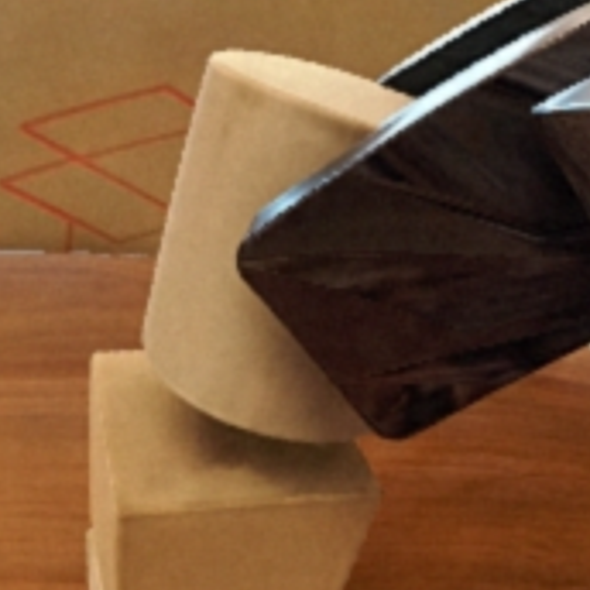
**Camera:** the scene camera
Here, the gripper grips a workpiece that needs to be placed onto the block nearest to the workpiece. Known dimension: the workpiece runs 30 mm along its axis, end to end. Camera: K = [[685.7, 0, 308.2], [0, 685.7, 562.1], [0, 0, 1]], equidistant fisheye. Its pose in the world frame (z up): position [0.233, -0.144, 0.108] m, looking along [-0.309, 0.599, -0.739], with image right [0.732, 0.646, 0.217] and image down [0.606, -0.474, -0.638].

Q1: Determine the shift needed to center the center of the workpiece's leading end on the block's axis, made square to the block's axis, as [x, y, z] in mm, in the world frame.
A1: [-2.5, -2.9, 0.0]
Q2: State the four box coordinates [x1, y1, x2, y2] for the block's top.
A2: [89, 345, 388, 515]
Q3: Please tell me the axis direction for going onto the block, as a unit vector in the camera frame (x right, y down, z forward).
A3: [-0.22, 0.64, 0.74]
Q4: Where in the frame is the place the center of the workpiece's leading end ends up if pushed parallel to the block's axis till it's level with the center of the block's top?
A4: (259, 415)
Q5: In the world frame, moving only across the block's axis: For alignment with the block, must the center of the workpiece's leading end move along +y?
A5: No
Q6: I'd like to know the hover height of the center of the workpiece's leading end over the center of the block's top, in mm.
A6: 7.9
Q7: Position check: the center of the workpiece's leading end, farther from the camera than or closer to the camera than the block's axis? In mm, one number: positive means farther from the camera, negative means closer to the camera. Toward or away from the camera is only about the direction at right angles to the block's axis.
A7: 0.8
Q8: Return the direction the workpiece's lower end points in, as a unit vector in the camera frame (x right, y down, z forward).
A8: [-0.31, 0.63, 0.71]
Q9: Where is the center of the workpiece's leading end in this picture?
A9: (272, 359)
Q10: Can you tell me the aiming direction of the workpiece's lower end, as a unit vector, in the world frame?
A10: [-0.07, -0.07, -1.00]
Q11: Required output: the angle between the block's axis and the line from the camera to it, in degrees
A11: 53
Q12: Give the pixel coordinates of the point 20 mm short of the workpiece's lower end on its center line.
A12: (333, 193)
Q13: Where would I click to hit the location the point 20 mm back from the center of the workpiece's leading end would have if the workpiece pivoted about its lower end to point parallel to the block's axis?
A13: (312, 188)
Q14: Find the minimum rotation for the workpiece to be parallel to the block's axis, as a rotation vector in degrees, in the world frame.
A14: [4, -4, 0]
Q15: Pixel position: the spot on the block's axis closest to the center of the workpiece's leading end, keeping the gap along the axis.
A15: (237, 356)
